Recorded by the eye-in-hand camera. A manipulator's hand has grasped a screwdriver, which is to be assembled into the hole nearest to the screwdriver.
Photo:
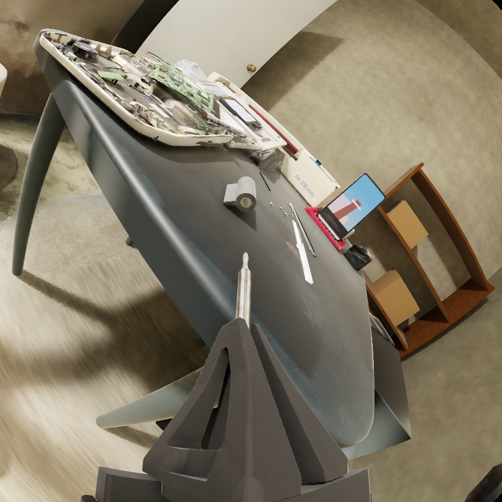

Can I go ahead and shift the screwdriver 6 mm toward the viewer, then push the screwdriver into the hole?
Not yet. That move goes the wrong way. Swing the screwdriver's tail end 12.3° toward the viewer, pivoting on its leading end. Move the screwdriver 6 mm away from the viewer. Then push it straight in.

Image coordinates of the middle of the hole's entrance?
[246, 202]

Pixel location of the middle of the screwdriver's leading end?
[245, 253]

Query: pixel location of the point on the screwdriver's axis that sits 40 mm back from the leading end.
[243, 313]

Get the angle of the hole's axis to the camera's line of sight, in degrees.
23.9°

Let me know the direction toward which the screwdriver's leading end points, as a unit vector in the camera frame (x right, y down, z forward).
[0.07, -0.74, 0.67]

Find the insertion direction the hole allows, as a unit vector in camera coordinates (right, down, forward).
[0.07, -0.57, 0.82]

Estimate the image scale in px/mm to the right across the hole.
1.1

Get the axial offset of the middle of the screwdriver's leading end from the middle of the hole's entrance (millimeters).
87 mm

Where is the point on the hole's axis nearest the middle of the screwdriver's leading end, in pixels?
[245, 261]

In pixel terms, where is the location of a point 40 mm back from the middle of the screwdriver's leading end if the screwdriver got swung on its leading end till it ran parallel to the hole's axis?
[244, 302]

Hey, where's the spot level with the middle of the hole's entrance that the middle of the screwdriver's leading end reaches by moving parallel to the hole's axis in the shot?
[246, 196]
